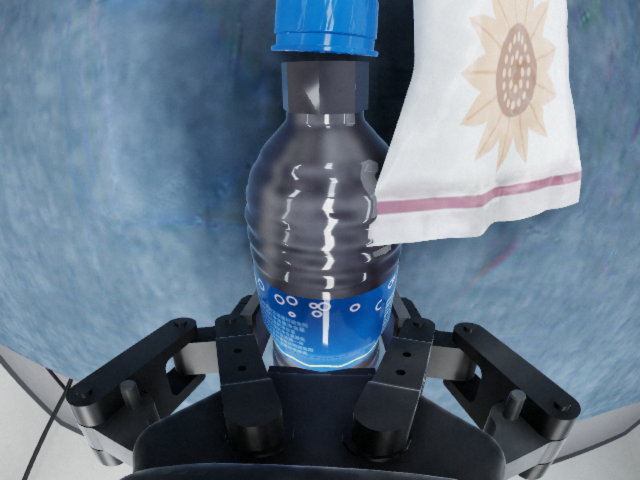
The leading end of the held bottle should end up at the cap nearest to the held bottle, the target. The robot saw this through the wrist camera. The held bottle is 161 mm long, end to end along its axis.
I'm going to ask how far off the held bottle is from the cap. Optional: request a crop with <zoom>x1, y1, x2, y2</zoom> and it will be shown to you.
<zoom>210, 10, 480, 280</zoom>
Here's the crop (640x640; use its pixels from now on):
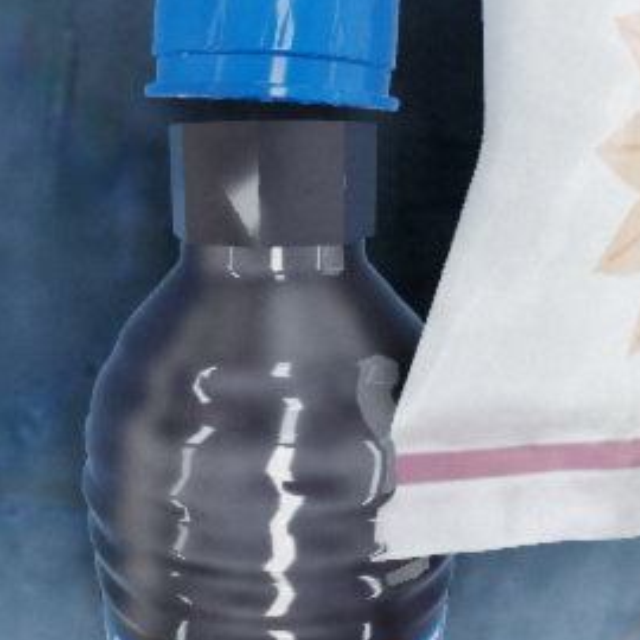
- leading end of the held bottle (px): [271, 121]
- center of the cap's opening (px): [271, 99]
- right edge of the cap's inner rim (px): [368, 107]
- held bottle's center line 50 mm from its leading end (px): [274, 473]
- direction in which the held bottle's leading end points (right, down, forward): [-0.01, -0.85, -0.53]
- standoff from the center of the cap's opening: 2.9 mm
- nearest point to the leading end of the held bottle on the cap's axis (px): [270, 120]
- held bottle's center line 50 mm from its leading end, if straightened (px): [251, 469]
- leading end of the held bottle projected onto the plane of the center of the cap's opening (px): [272, 99]
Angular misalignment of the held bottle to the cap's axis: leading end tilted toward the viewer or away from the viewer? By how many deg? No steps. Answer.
away, 1 degree
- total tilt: 4 degrees
